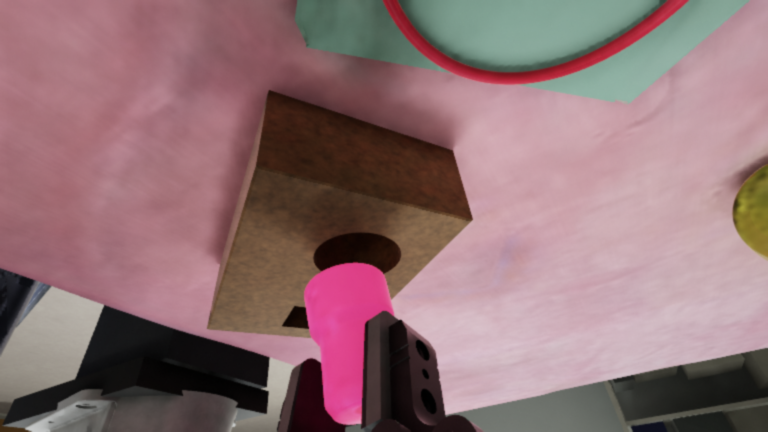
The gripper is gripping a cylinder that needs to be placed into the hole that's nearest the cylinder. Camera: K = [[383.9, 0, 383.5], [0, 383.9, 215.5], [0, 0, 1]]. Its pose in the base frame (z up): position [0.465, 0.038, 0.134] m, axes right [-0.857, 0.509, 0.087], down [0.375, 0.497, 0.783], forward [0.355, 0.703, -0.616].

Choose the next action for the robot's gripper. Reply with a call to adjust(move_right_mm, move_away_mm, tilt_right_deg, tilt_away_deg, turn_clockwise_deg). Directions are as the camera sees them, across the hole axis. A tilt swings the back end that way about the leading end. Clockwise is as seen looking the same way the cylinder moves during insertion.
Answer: adjust(5.9, 6.2, -9, 4, 0)

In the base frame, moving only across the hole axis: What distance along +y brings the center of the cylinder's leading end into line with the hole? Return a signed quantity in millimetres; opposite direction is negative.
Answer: 8.4

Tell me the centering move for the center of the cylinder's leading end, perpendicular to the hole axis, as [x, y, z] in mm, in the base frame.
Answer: [-1.5, 8.4, 0.0]

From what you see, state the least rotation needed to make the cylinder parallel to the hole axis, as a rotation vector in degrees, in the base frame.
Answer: [1, 10, 0]

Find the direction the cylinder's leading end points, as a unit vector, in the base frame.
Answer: [0.17, -0.02, -0.99]
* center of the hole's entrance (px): (357,258)
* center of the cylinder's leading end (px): (344,285)
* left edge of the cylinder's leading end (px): (304,292)
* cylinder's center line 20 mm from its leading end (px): (354,330)
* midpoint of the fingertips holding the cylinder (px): (355,367)
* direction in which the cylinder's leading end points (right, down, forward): [-0.24, -0.72, 0.65]
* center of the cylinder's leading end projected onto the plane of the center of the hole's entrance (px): (344,251)
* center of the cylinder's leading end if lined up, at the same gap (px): (359,291)
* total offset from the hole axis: 8.5 mm
